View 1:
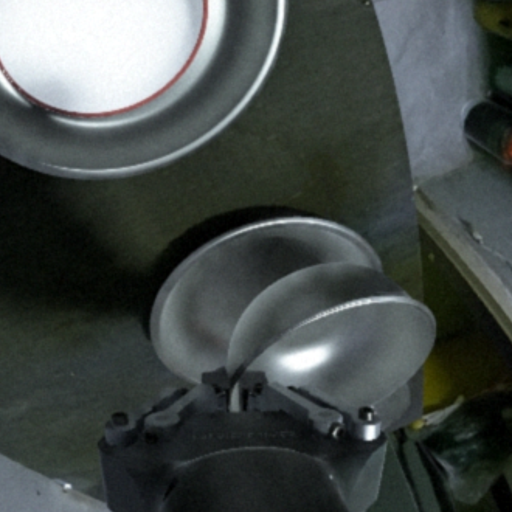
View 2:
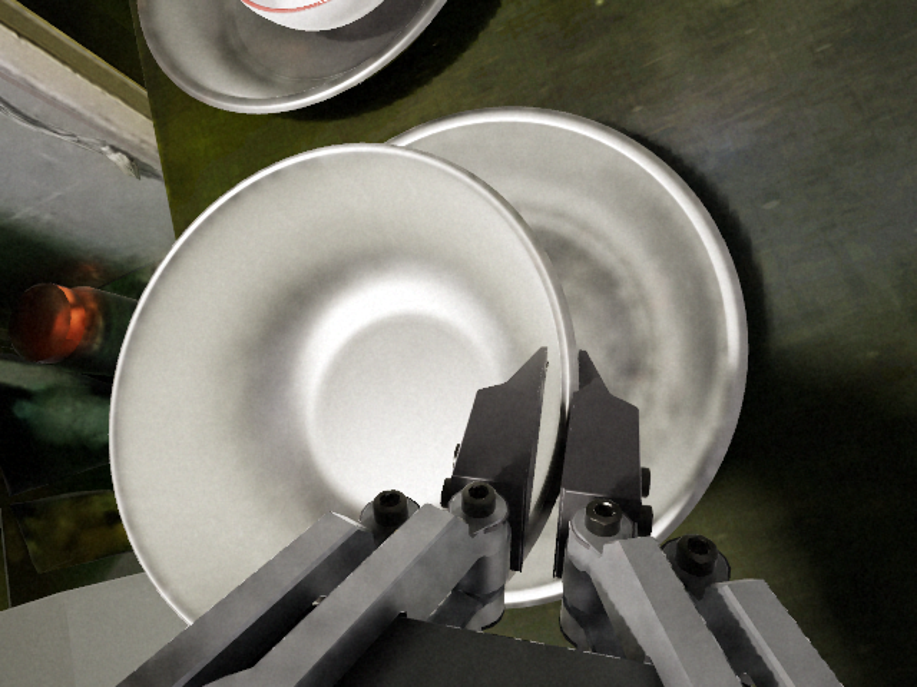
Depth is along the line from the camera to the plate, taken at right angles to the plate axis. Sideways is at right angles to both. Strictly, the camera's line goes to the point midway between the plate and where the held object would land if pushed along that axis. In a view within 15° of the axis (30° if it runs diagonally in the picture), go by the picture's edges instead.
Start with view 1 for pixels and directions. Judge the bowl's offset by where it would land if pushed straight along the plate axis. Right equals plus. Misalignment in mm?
23.0 mm
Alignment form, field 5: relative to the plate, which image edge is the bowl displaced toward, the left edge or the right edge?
Right edge
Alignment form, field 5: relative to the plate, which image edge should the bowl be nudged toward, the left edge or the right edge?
Left edge
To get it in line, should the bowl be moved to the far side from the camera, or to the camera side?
To the far side from the camera, 17.3 mm.
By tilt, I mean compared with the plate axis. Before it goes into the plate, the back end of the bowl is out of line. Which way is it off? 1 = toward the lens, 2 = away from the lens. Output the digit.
2
